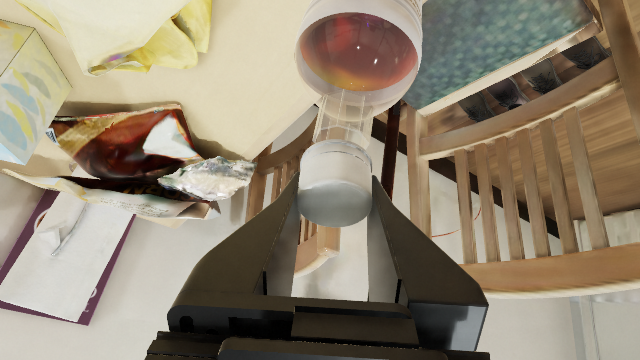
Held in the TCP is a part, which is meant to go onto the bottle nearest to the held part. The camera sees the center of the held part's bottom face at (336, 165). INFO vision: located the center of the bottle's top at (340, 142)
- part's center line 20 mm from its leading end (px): (334, 200)
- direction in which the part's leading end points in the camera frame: [0.05, -0.74, 0.67]
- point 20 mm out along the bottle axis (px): (333, 181)
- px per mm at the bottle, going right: 2.2
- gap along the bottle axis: 10.3 mm
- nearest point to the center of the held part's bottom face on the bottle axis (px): (337, 162)
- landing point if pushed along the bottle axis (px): (339, 146)
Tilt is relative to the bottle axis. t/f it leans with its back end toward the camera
true
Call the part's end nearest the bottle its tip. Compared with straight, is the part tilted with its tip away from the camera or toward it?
It's tilted with its tip away from the camera.
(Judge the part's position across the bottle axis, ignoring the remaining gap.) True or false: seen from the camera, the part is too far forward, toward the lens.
False
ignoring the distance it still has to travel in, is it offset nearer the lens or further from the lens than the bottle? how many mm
further from the lens, 3.2 mm
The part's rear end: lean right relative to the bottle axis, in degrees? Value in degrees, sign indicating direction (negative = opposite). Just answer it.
+6
